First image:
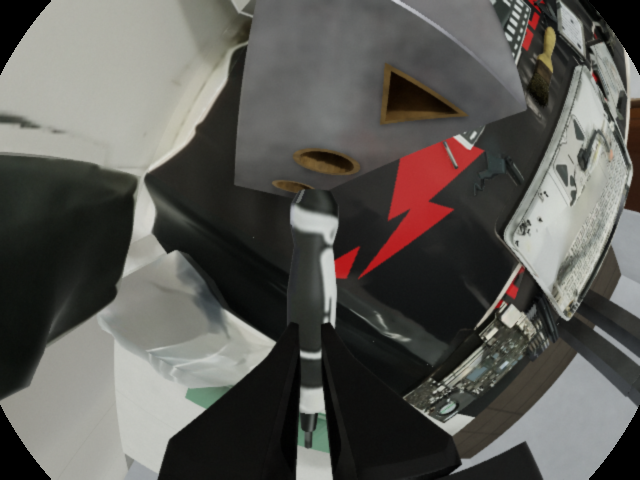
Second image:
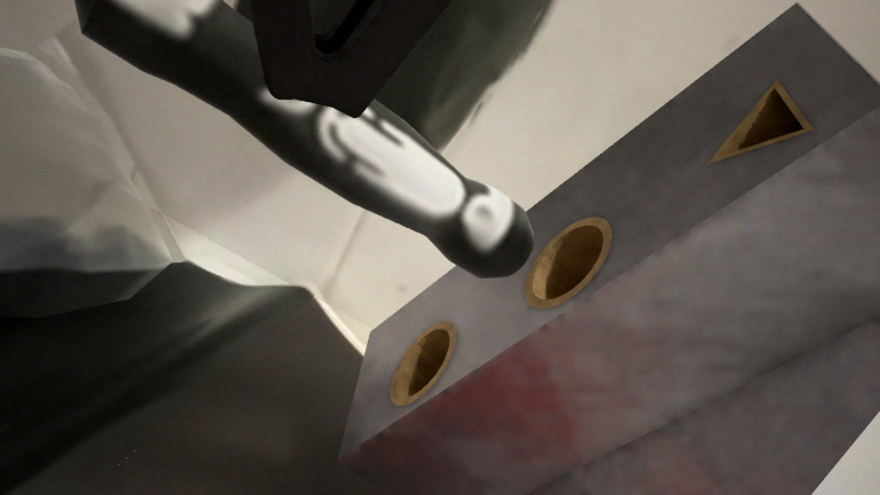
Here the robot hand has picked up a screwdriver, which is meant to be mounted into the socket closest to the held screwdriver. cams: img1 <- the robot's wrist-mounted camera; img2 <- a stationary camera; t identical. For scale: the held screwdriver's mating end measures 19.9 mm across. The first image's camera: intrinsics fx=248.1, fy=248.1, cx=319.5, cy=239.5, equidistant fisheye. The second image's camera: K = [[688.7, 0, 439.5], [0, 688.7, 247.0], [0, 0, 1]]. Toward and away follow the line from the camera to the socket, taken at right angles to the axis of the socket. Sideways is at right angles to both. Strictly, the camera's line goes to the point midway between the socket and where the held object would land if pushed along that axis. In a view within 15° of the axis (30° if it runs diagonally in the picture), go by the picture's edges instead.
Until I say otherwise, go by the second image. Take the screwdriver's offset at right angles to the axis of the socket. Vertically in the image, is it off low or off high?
Low
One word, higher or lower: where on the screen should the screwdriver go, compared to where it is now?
higher
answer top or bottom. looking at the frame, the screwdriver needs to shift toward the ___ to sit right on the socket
top
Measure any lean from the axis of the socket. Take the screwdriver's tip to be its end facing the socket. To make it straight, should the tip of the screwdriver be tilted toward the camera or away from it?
The tip should be tilted 8° toward the camera.
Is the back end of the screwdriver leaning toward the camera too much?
Yes
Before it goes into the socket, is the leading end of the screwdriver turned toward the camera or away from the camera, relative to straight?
away
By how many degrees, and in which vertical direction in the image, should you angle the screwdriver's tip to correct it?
5° down
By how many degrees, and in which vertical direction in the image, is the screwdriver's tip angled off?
5° up
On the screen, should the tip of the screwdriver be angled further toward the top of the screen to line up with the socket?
No
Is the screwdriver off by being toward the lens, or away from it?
Away from the lens, 3.3 mm.
